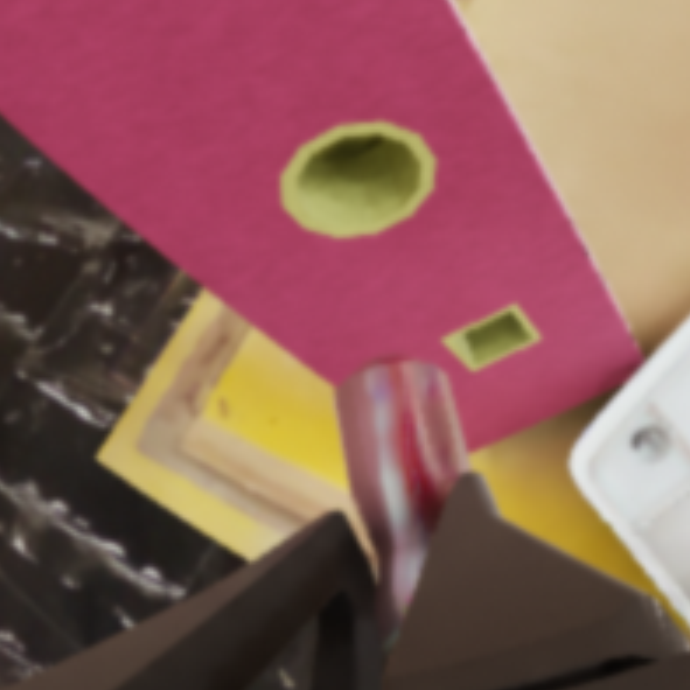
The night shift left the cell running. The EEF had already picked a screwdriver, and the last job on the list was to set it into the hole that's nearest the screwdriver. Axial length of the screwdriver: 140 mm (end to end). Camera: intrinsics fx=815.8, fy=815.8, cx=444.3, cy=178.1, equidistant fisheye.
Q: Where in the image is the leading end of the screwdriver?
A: [385, 370]

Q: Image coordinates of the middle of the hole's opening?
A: [359, 183]

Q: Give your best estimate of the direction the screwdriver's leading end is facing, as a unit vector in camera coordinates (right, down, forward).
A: [-0.22, -0.75, 0.62]

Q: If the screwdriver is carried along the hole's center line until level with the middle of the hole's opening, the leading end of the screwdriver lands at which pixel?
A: [348, 220]

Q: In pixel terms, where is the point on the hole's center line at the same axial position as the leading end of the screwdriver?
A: [399, 335]

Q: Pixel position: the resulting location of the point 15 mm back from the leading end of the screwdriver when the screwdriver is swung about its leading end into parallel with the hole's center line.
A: [404, 442]

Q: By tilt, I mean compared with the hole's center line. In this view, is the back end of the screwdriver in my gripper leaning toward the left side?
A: Yes

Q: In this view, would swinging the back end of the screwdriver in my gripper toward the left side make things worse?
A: Yes

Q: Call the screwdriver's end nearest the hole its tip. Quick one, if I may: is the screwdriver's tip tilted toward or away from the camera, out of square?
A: Toward

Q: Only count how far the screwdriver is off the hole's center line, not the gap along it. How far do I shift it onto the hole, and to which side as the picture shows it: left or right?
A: 3.9 mm to the right

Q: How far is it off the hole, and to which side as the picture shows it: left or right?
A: 3.9 mm to the left

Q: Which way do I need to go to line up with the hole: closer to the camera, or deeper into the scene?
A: Closer to the camera.
